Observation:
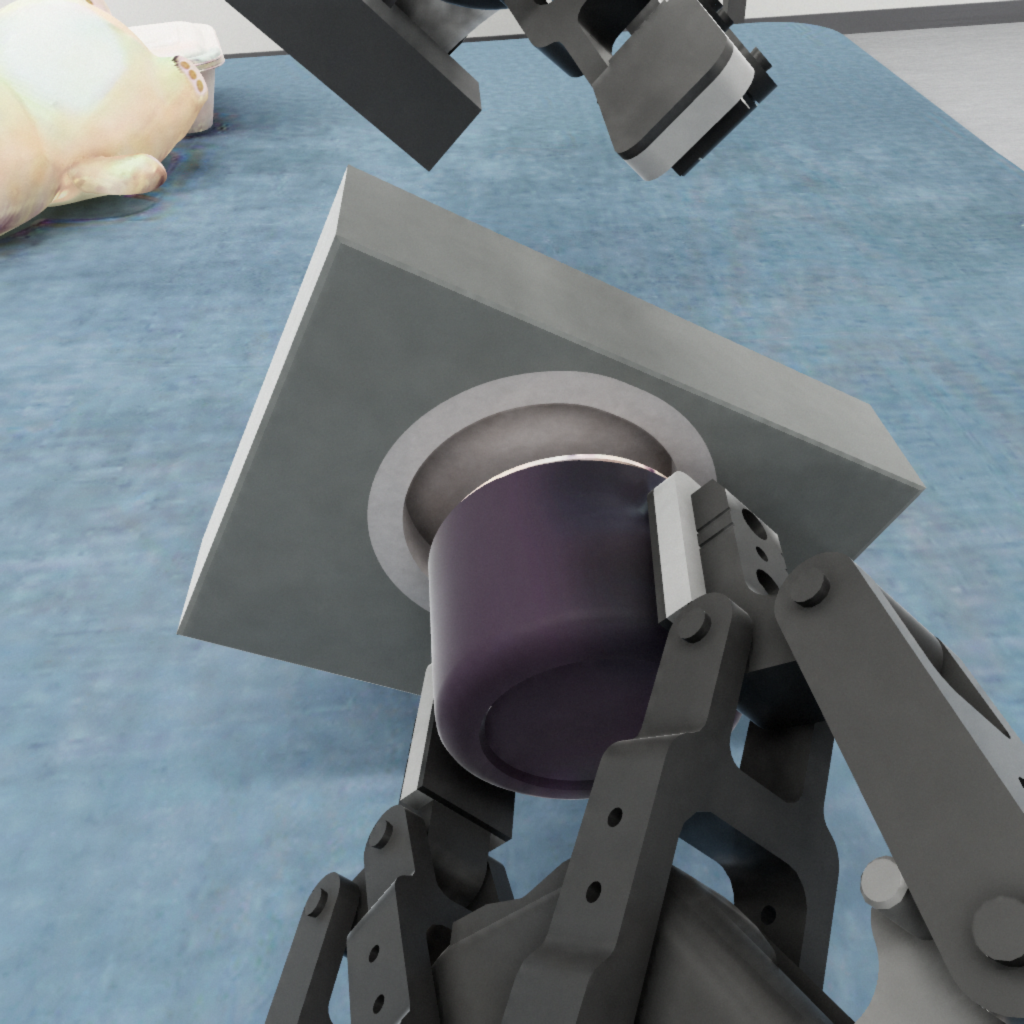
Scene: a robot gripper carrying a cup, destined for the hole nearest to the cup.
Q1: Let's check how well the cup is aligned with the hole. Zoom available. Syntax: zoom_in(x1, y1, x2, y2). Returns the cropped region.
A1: zoom_in(310, 250, 920, 860)
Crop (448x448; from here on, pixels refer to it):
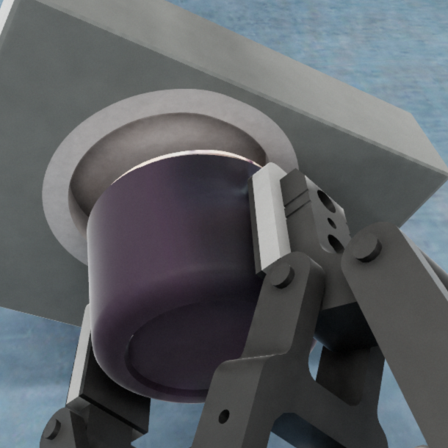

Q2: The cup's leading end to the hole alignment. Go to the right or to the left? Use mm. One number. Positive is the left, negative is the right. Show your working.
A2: Leading end at (190, 223), hole at (171, 198)
Gap along the axis ≈ 9.0 mm
Pushed straight in, it lands at (186, 203)
Its miss has a component of 13.6 px to the right
Scale that way ≈ 3.37 px/mm
Offset = 13.6 / 3.37 = 4.0 mm
=> 4.0

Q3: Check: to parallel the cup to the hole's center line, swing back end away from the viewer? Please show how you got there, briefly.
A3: Leading end at (190, 223)
30 mm back along its center line: (203, 308)
If it were straight, that would be at (204, 304)
The difference has a component of 3.9 px away from the viewer
At about 2.51 px/mm, that's 3.9 / 2.51 = 1.6 mm
Its back end leans asin(1.6 / 30) = 3° that way, so its leading end points toward the viewer
=> no

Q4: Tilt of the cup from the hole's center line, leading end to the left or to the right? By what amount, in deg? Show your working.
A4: Leading end at (190, 223)
30 mm back along its center line: (203, 308)
If it were straight, that would be at (204, 304)
The difference has a component of 1.5 px to the left
At about 3.94 px/mm, that's 1.5 / 3.94 = 0.4 mm
Its back end leans asin(0.4 / 30) = 1° that way, so its leading end points to the right
=> right, 1°

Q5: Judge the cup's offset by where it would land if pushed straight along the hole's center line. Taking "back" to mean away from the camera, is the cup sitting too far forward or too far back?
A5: too far back

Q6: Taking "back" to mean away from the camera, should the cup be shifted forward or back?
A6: forward

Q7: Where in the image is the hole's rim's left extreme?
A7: (70, 214)

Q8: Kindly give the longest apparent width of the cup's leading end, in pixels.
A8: 198 px

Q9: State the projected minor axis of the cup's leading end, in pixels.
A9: 138 px

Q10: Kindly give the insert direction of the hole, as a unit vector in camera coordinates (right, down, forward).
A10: [-0.08, -0.65, 0.76]

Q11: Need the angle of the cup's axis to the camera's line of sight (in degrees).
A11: 47°

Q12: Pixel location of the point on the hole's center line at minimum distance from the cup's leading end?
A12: (174, 218)
